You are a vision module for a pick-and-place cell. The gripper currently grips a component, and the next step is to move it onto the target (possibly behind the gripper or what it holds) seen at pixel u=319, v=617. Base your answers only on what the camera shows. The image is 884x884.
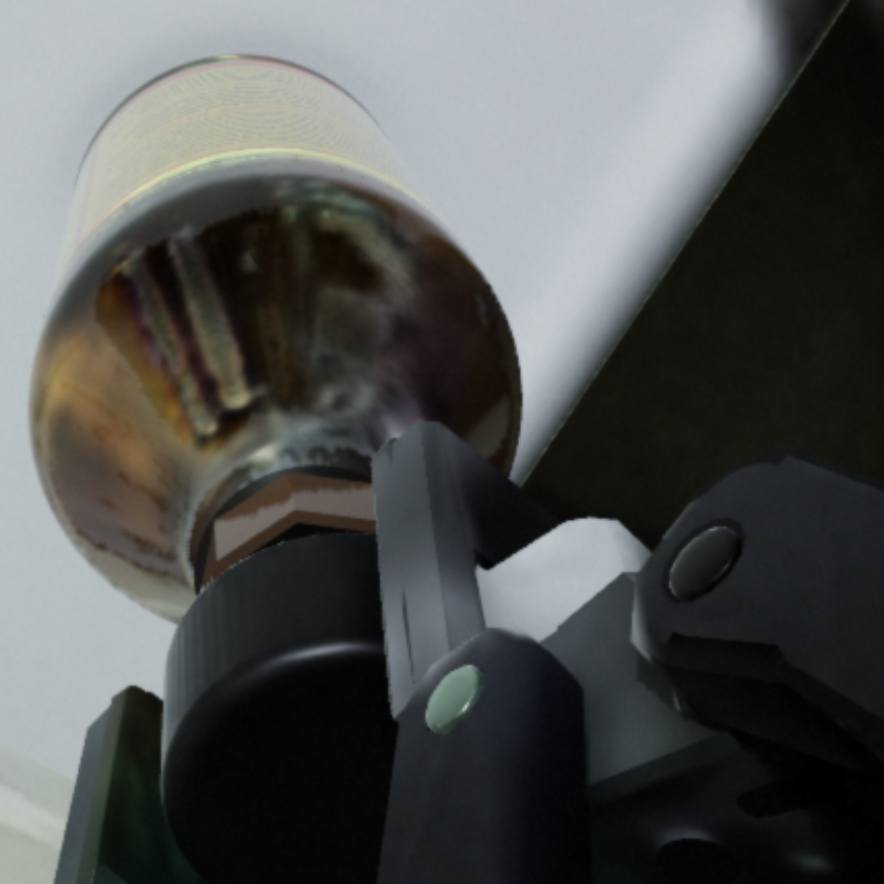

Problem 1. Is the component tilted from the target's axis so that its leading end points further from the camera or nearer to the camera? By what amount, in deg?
nearer, 7°

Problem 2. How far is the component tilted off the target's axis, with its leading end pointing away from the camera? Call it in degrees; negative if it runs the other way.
-7

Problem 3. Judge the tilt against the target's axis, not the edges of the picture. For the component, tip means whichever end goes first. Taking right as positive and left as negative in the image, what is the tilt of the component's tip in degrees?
4°

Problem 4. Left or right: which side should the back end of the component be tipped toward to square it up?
Right

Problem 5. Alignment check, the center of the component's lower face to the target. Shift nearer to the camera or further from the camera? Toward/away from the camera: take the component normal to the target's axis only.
further

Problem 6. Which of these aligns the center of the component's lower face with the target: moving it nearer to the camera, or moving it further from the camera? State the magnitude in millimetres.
further, 7.6 mm

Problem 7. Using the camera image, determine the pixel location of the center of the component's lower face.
(339, 677)

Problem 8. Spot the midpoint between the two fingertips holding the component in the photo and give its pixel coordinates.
(331, 632)

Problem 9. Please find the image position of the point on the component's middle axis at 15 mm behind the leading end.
(349, 796)

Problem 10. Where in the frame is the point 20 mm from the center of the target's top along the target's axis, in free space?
(339, 720)

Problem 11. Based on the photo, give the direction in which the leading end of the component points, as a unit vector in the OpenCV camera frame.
[-0.07, -0.42, 0.90]

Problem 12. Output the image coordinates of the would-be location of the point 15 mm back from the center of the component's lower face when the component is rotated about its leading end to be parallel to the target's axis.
(359, 774)

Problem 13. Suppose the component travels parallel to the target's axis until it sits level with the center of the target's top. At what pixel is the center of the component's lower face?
(313, 551)

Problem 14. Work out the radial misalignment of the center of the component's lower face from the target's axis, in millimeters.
7.7 mm
